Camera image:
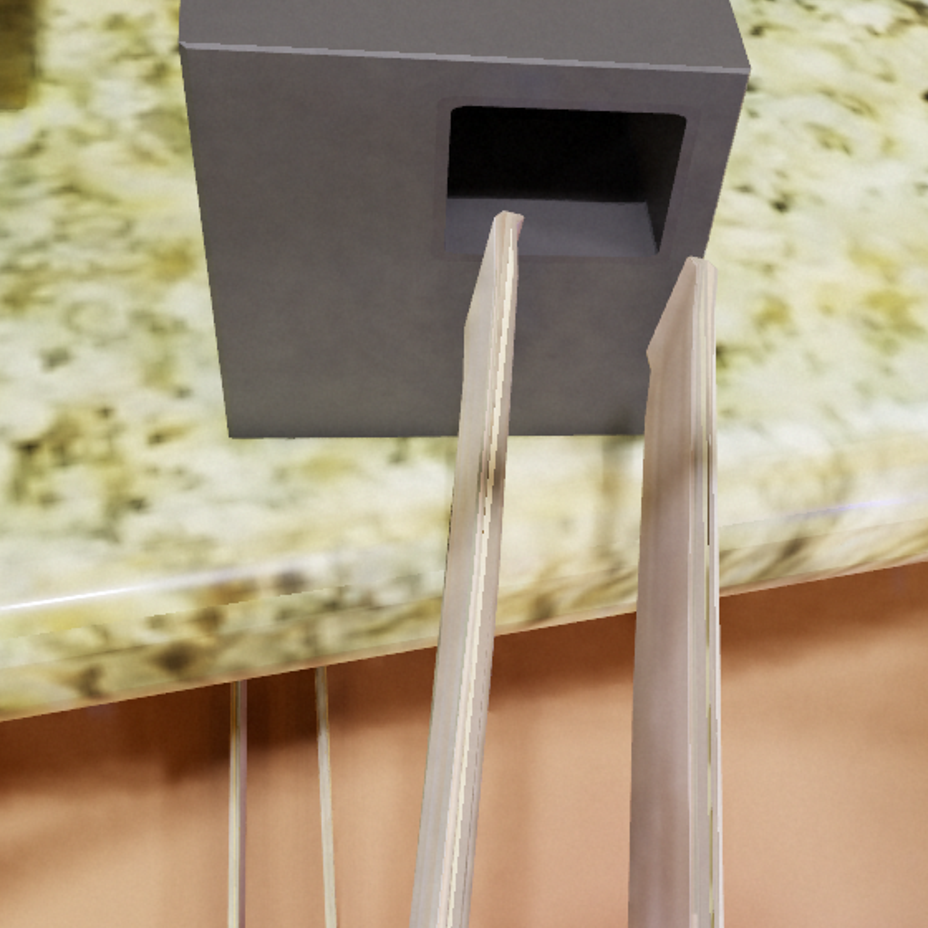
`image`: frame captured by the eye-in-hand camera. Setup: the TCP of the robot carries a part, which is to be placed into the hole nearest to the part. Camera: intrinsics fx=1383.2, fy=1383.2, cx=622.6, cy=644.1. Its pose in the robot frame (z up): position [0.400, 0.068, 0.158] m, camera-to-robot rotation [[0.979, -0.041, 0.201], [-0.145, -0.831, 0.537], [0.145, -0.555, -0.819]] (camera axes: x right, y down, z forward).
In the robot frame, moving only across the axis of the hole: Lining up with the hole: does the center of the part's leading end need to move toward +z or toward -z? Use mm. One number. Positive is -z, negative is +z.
4

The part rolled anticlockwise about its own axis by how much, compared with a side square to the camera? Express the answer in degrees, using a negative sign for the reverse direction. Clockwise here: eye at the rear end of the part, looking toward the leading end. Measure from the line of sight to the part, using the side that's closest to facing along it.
-13

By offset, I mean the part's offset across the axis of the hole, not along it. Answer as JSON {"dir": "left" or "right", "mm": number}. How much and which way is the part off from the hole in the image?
{"dir": "right", "mm": 1}

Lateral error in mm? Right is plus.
1 mm

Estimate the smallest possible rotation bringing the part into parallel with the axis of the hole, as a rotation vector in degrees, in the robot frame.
[-3, 0, 9]

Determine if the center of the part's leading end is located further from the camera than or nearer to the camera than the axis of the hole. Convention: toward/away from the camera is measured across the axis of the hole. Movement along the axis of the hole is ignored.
nearer

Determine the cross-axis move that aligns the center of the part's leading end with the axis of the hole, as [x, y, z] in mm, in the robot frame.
[0.2, 0.0, -4.2]

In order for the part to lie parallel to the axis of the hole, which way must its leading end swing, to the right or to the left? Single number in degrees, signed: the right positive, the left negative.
-10

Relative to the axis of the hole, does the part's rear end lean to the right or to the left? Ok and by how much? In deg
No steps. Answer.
10 deg left

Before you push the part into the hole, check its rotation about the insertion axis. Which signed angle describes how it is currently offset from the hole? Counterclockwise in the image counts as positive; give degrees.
-8°

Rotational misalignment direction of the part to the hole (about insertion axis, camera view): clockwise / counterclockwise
clockwise

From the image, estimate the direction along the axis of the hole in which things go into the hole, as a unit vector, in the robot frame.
[0.00, 1.00, 0.00]

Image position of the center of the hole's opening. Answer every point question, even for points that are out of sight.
x=561, y=186

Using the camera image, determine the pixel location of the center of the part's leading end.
x=588, y=288

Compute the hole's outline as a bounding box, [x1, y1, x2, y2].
[443, 105, 688, 257]

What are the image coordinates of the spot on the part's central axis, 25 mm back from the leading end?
x=579, y=459

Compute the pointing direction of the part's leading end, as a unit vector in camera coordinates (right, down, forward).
[0.02, -0.85, 0.52]

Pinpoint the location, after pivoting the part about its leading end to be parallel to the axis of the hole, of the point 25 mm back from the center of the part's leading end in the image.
x=620, y=454

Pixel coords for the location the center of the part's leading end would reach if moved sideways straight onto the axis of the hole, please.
x=585, y=315

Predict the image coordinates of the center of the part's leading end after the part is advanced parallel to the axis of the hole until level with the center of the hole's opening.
x=563, y=158

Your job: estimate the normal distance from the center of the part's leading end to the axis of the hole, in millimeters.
4
